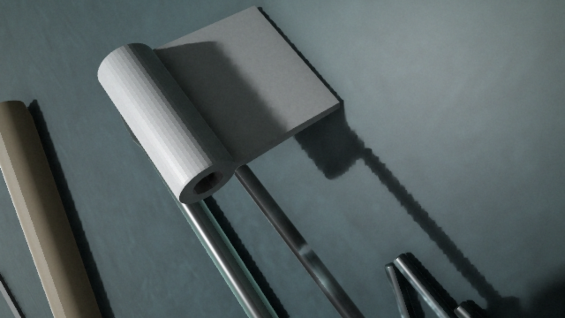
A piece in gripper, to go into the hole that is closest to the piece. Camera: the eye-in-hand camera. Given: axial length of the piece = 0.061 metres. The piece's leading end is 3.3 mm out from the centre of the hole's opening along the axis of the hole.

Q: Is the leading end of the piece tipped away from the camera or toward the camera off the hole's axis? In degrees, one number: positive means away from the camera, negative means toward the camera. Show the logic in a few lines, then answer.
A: Leading end at [239, 168]
30 mm back along its center line: [310, 260]
If it were straight, that would be at [308, 261]
The difference has a component of 0.1 px toward the camera
At about 0.6 px/mm, that's 0.1 / 0.6 = 0.2 mm
Its back end leans asin(0.2 / 30) = 0° that way
So: 0

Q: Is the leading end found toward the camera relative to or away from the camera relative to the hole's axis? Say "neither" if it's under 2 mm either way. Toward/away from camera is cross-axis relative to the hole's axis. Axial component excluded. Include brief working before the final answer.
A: Leading end at [239, 168], hole at [208, 182]
Gap along the axis ≈ 3.3 mm
Pushed straight in, it lands at [233, 159]
Its miss has a component of 4.6 px toward the camera
Scale that way ≈ 1.42 px/mm
Offset = 4.6 / 1.42 = 3.2 mm
So: toward
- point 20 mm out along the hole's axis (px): [250, 242]
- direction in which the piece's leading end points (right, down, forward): [-0.59, -0.73, 0.33]
